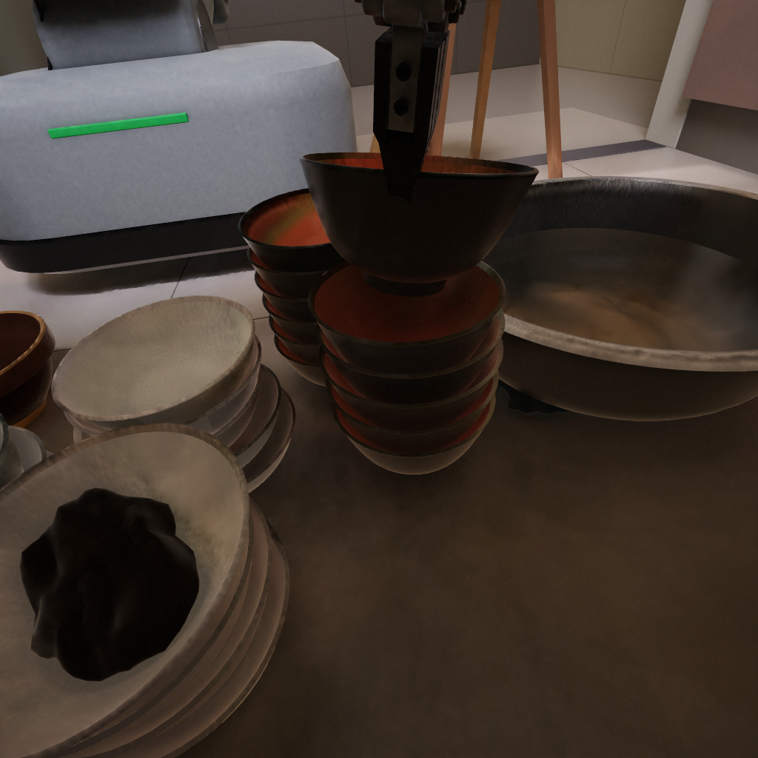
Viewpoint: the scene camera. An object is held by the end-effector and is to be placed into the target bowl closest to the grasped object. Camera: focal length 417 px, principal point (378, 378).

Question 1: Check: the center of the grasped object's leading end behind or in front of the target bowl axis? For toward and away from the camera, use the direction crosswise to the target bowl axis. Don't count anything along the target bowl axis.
in front
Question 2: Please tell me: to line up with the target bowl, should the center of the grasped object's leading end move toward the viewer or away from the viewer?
away
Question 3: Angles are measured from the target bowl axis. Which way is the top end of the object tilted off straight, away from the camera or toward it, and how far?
Away from the camera, 8 degrees
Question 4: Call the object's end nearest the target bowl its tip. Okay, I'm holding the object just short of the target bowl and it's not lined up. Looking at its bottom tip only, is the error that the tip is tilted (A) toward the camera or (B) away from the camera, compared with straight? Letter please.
A
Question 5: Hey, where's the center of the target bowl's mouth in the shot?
(405, 287)
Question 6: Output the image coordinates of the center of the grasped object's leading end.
(404, 281)
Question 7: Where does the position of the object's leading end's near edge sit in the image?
(406, 296)
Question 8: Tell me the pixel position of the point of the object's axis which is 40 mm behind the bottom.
(411, 212)
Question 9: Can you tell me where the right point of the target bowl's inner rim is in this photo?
(500, 281)
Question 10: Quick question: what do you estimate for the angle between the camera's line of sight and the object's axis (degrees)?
71°
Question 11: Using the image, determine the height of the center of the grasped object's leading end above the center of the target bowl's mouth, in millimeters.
8 mm
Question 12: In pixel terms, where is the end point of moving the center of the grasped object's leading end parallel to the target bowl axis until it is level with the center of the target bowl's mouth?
(404, 292)
